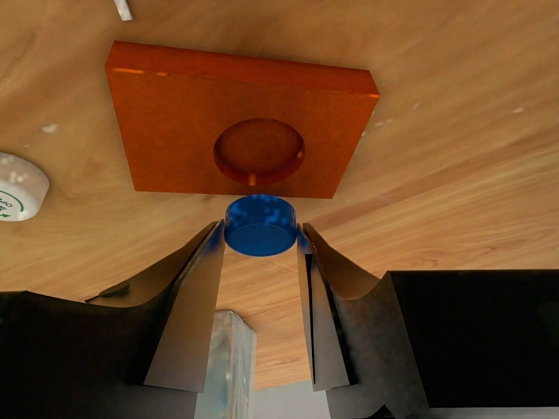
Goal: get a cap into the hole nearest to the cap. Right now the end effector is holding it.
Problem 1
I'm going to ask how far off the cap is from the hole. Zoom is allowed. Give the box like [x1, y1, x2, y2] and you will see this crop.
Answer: [170, 40, 380, 250]
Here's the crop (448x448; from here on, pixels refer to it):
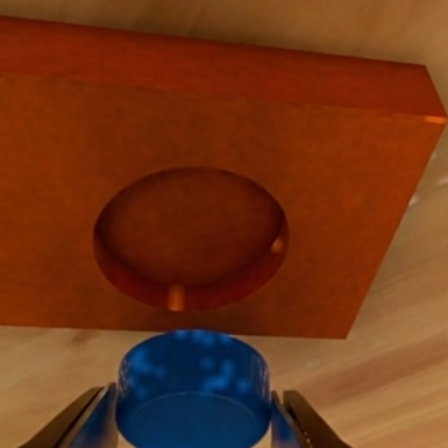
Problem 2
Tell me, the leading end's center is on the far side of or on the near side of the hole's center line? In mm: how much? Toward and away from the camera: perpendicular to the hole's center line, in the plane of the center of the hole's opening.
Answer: Far side, 24.0 mm
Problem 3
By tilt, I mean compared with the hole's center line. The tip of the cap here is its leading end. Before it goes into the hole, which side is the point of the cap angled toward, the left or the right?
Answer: It's angled toward the right.
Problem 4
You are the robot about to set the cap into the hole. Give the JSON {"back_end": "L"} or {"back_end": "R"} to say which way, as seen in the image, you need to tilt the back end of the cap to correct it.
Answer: {"back_end": "R"}
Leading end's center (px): [194, 377]
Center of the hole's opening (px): [192, 246]
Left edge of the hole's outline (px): [93, 252]
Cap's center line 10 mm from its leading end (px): [193, 419]
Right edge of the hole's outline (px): [289, 240]
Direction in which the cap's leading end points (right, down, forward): [-0.02, -0.80, 0.60]
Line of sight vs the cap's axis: 55°
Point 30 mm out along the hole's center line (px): [202, 378]
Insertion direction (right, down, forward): [-0.09, -0.80, 0.60]
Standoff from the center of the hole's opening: 12.5 mm
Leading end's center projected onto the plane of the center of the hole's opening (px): [190, 329]
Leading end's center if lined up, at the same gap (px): [196, 296]
